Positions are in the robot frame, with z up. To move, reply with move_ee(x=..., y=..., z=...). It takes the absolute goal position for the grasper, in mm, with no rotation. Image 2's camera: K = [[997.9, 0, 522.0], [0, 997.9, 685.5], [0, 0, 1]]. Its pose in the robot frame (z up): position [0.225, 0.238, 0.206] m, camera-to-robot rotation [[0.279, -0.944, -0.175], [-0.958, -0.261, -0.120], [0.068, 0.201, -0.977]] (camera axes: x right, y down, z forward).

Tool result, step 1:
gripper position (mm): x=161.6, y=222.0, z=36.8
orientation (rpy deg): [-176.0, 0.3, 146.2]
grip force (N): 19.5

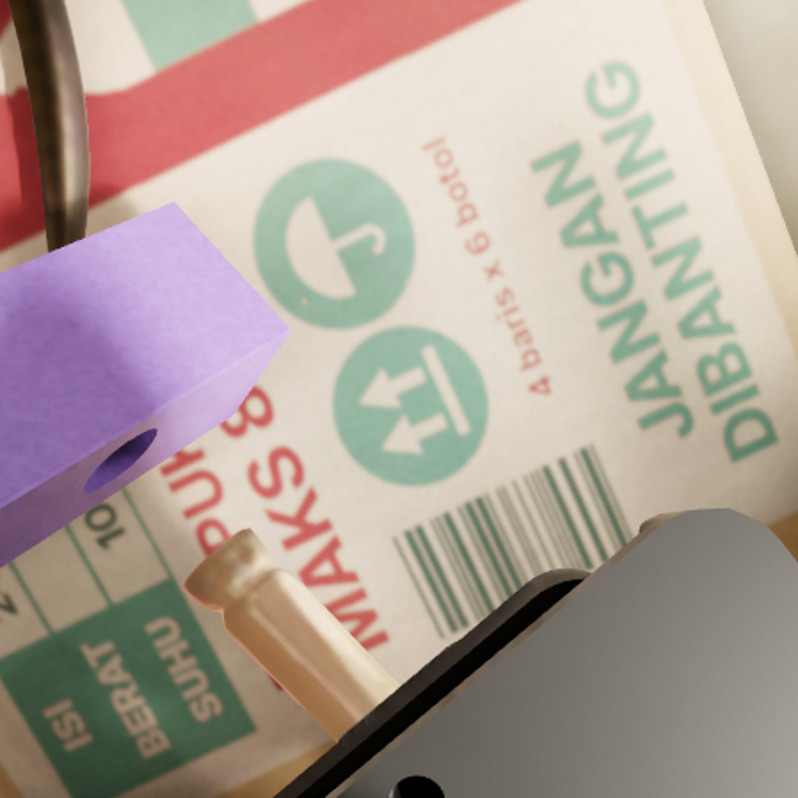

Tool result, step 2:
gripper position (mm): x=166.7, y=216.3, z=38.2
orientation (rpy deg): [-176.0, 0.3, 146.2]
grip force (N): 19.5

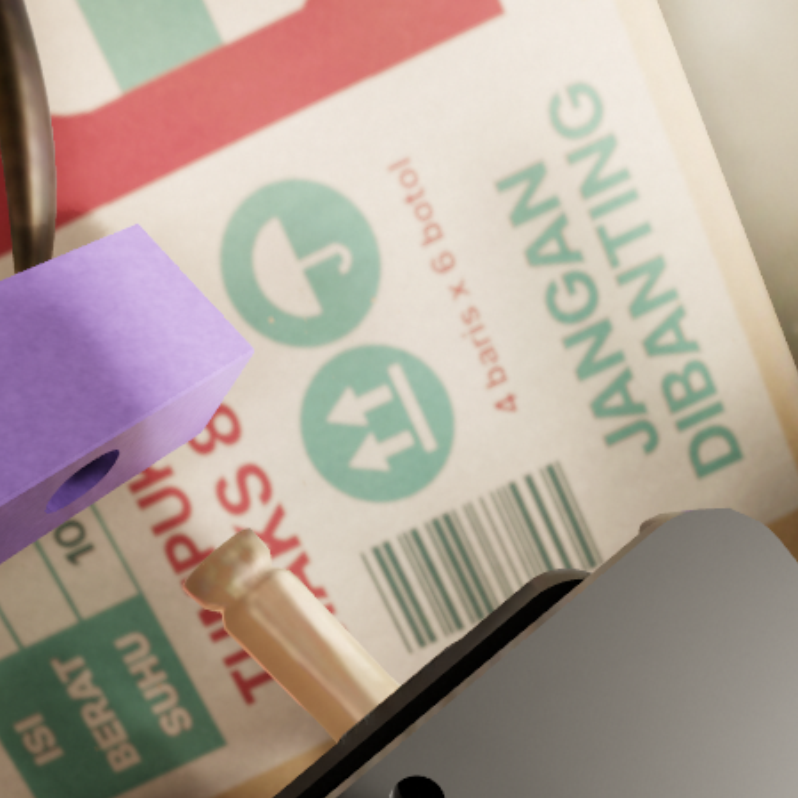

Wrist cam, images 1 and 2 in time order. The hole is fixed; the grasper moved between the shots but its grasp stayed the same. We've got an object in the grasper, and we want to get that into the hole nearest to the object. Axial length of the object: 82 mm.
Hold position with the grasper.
move_ee(x=166.7, y=216.3, z=38.2)

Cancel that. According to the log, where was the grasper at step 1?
x=161.6, y=222.0, z=36.8
